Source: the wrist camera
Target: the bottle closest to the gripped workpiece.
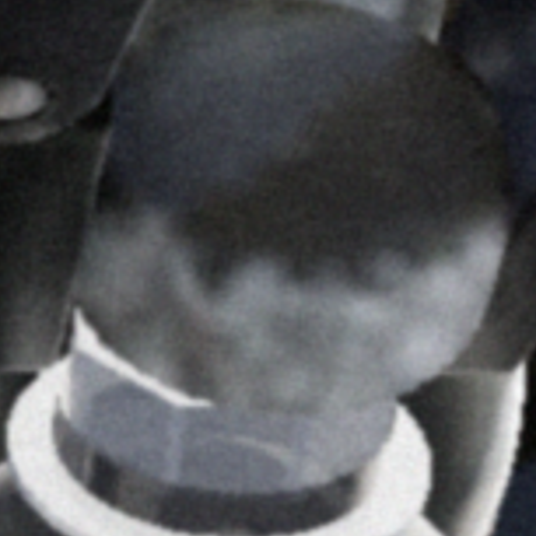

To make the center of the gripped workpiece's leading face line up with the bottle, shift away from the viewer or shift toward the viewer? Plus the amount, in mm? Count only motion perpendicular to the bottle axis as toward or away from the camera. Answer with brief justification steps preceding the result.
Leading end at [270, 258], bottle at [235, 319]
Gap along the axis ≈ 6.3 mm
Pushed straight on, it lands at [257, 336]
Its miss has a component of 14.1 px toward the viewer
Scale that way ≈ 7.28 px/mm
Offset = 14.1 / 7.28 = 1.9 mm
Answer: away, 1.9 mm
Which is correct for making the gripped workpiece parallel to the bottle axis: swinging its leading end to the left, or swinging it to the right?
right
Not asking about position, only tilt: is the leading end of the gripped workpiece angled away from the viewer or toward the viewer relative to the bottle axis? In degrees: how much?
away, 14°
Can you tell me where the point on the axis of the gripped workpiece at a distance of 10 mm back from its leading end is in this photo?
[296, 147]
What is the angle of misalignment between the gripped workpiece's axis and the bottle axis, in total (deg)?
14°
